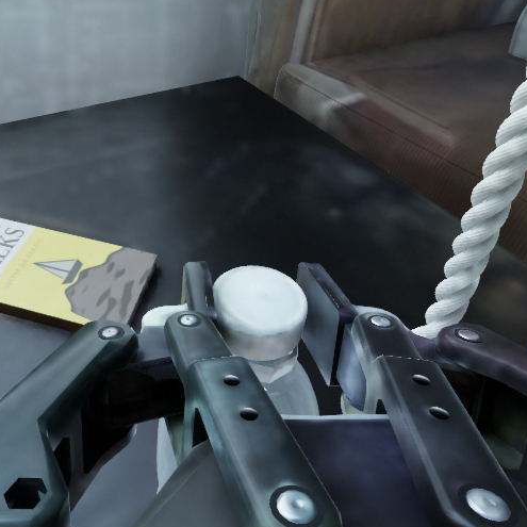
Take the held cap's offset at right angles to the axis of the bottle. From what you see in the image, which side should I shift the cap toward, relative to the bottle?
The right
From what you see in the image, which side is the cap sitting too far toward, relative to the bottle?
The left
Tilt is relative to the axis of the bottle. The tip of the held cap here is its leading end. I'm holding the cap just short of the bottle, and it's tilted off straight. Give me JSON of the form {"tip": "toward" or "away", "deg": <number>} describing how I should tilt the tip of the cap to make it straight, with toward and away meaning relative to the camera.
{"tip": "away", "deg": 2}
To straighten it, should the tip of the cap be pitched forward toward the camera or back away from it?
The tip should be pitched back away from the camera.
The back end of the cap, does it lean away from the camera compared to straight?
Yes
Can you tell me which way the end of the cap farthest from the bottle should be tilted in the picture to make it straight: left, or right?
Right
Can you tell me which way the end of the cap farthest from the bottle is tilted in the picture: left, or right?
Left
